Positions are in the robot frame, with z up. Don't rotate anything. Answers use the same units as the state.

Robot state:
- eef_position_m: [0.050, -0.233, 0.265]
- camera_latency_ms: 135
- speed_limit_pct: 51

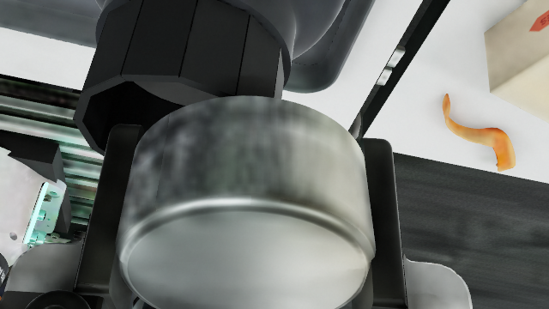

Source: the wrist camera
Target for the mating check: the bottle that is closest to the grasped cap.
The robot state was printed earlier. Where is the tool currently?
[0.050, -0.233, 0.265]
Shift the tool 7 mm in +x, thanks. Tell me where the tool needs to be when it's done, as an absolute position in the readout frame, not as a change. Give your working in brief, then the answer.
Now at [0.050, -0.233, 0.265]
Move by [0.007, 0.000, 0.000]
x: 0.050 + 0.007 = 0.057
y: -0.233 + 0.000 = -0.233
z: 0.265 + 0.000 = 0.265
Answer: [0.057, -0.233, 0.265]
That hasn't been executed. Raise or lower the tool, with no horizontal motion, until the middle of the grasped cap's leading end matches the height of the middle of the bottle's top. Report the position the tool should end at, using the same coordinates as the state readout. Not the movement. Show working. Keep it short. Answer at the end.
Now at [0.050, -0.233, 0.265]
Move by [0.000, 0.000, -0.006]
x: 0.050 + 0.000 = 0.050
y: -0.233 + 0.000 = -0.233
z: 0.265 - 0.006 = 0.259
Answer: [0.050, -0.233, 0.259]
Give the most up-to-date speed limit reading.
51%
